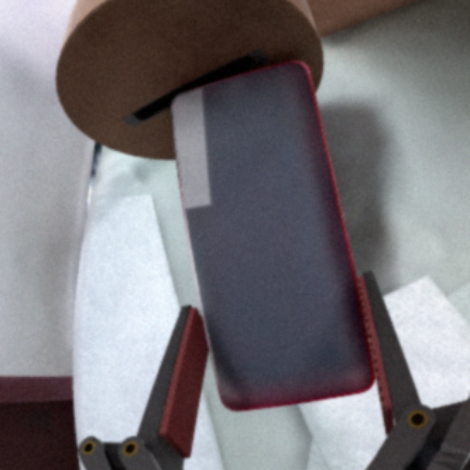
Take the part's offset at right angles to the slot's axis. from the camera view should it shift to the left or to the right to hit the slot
to the left

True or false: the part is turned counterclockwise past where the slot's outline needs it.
False

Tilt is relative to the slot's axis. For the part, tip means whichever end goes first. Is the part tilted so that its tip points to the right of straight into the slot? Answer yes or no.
no

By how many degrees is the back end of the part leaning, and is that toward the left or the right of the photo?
2°, toward the right.

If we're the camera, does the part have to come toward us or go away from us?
away from us

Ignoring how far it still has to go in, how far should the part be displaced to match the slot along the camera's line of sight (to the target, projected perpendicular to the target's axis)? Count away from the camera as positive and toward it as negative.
+8 mm

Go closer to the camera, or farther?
Farther.

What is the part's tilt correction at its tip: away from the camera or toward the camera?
The tip needs 12° away from the camera.

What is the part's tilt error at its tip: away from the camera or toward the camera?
The tip is off by 12° toward the camera.
